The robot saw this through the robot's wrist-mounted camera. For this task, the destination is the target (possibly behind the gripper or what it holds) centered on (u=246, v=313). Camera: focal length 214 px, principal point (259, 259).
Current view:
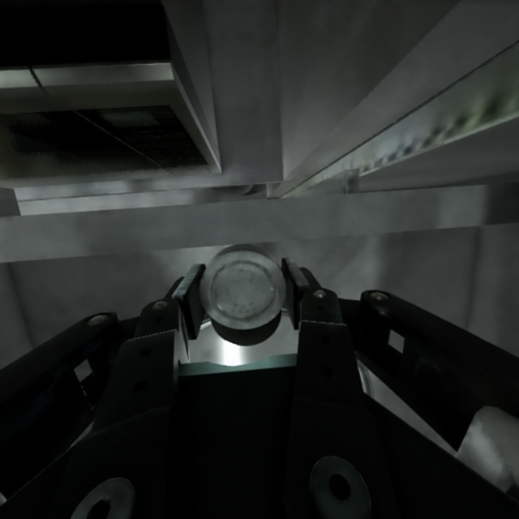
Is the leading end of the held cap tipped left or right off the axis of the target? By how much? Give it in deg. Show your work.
Leading end at (244, 281)
10 mm back along its center line: (243, 290)
If it were straight, that would be at (243, 287)
The difference has a component of 0.3 px left
At about 2.1 px/mm, that's 0.3 / 2.1 = 0.1 mm
Its tail end leans asin(0.1 / 10) = 1° that way, so its leading end points right
Final answer: right, 1°

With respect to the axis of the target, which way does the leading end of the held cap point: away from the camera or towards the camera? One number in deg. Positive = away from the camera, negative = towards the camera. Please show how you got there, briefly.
If it were straight, the held cap would be seen about 16° from end-on
It's seen about 25° from end-on
Its tail end leans 25 - 16 = 9° away from the camera, so its leading end points towards the camera
Final answer: -9

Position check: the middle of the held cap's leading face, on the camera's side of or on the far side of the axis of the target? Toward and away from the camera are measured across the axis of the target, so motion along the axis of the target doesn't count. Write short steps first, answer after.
Leading end at (244, 281), target at (246, 313)
Gap along the axis ≈ 5.3 mm
Pushed straight on, it lands at (244, 278)
Its miss has a component of 34.9 px towards the camera
Scale that way ≈ 1.71 px/mm
Offset = 34.9 / 1.71 = 20.4 mm
Final answer: camera's side

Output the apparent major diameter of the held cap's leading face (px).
78 px

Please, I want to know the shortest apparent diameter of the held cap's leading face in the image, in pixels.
71 px

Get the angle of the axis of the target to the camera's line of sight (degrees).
25°

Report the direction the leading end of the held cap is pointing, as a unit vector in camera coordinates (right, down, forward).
[-0.05, -0.32, 0.95]
